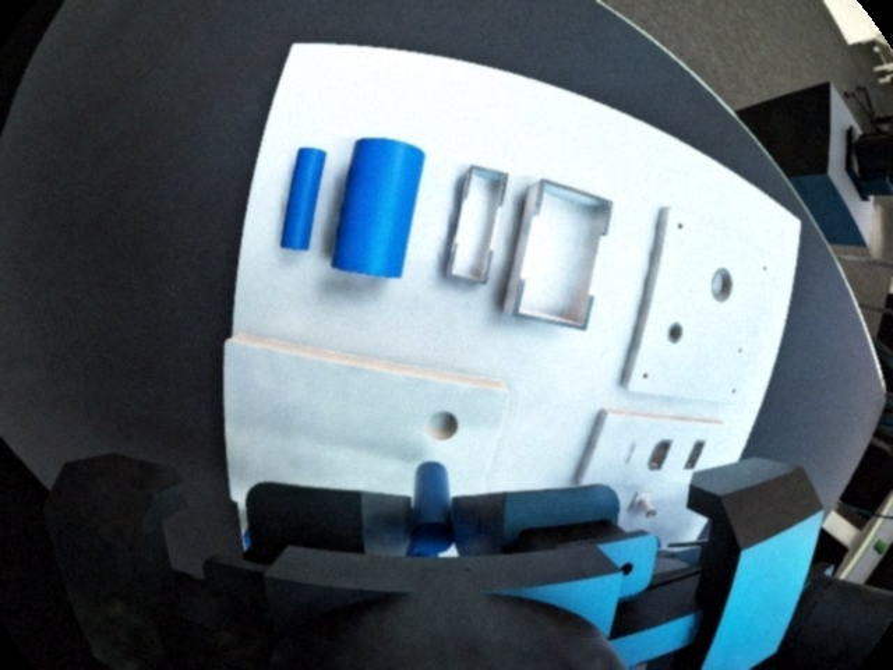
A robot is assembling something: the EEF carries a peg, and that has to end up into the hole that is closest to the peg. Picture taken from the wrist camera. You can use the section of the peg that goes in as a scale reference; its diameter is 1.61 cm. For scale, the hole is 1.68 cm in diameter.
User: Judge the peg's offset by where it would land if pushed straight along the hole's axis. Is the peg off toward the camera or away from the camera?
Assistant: away from the camera

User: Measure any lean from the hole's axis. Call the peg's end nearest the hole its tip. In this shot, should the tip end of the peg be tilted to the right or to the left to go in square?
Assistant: It should be tilted to the left.

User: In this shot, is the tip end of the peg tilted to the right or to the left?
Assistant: It's tilted to the right.

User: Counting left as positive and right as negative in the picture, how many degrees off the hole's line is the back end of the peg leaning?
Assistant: 1.7°

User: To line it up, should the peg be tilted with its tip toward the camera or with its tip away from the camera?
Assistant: Tilt it 5.2° with its tip toward the camera.

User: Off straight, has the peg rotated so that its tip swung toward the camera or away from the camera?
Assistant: Away from the camera

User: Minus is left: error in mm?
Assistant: -7 mm
